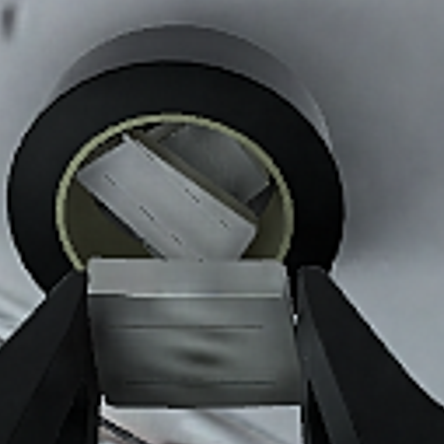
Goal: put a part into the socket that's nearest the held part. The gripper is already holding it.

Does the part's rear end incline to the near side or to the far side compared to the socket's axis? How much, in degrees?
far side, 2°
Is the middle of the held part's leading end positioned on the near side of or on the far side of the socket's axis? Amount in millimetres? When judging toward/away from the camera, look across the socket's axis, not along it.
near side, 0.6 mm
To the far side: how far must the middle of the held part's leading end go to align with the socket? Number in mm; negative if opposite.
0.6
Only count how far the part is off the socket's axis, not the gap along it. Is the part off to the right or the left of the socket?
It's off to the right.
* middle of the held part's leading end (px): (199, 316)
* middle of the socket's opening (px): (173, 223)
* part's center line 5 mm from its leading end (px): (198, 338)
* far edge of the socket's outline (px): (167, 312)
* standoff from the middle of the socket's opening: 26.4 mm
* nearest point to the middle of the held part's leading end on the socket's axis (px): (162, 316)
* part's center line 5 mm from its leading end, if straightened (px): (197, 337)
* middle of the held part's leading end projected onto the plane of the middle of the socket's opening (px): (203, 222)
